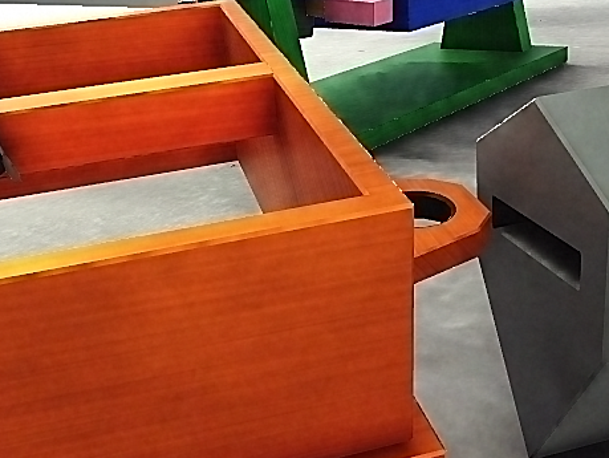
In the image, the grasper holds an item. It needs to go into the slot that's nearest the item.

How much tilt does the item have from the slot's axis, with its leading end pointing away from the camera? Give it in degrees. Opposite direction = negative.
0

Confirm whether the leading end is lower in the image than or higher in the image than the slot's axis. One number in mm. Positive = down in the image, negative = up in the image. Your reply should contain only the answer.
-7.0

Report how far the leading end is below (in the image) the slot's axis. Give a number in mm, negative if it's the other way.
-7.0

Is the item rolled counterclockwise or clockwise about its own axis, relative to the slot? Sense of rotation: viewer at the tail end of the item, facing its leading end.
clockwise

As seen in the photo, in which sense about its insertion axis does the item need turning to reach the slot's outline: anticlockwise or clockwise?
anticlockwise

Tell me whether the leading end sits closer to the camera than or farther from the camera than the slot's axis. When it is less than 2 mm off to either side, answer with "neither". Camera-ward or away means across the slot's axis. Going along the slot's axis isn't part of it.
farther

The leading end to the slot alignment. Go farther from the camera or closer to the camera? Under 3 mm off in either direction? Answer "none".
closer
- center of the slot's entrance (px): (532, 238)
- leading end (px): (476, 211)
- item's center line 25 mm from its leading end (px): (348, 235)
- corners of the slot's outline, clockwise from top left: (492, 194), (581, 252), (579, 291), (492, 227)
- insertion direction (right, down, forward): [0.96, -0.18, 0.19]
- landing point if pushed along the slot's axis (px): (511, 204)
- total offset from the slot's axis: 8.7 mm
